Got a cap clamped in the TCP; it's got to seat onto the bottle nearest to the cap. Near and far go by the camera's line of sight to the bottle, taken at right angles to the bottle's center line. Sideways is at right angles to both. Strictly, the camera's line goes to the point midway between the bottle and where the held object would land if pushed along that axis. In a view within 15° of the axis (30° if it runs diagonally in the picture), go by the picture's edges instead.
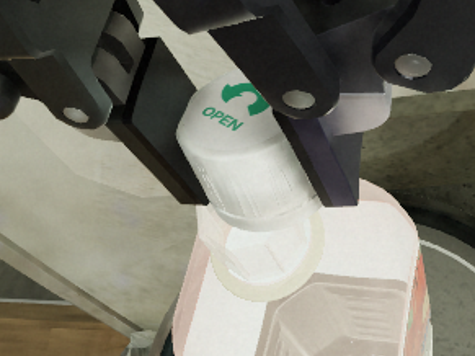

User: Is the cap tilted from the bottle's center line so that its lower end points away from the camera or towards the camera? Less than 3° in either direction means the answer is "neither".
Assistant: towards

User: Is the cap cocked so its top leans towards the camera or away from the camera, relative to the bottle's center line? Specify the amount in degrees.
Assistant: 11.8° away
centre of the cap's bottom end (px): (275, 179)
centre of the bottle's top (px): (242, 208)
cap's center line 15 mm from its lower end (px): (257, 133)
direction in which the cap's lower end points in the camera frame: [0.34, 0.70, 0.63]
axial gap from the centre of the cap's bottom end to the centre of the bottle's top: 6.7 mm
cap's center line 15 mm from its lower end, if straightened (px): (257, 145)
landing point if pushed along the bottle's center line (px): (282, 193)
